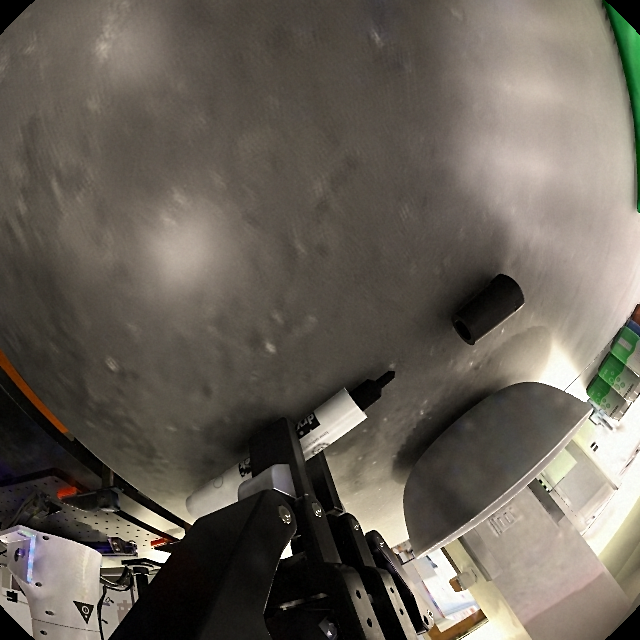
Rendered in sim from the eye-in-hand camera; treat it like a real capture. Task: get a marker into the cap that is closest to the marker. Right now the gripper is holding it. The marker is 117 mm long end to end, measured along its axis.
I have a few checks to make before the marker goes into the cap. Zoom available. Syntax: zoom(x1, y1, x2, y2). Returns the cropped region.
zoom(300, 280, 480, 460)
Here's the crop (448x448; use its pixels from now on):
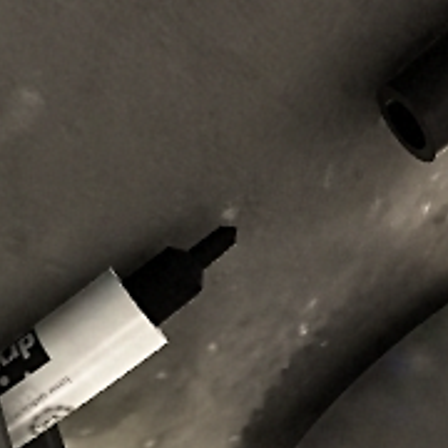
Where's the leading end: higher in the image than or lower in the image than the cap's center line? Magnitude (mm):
Higher, 2.9 mm
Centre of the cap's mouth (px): [405, 124]
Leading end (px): [237, 227]
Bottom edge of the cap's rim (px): [423, 149]
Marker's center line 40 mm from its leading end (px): [48, 371]
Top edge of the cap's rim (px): [387, 99]
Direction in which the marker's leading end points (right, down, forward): [0.79, -0.61, 0.03]
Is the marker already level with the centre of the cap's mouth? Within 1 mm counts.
No
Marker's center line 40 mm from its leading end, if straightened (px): [38, 355]
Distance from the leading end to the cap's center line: 3.5 mm
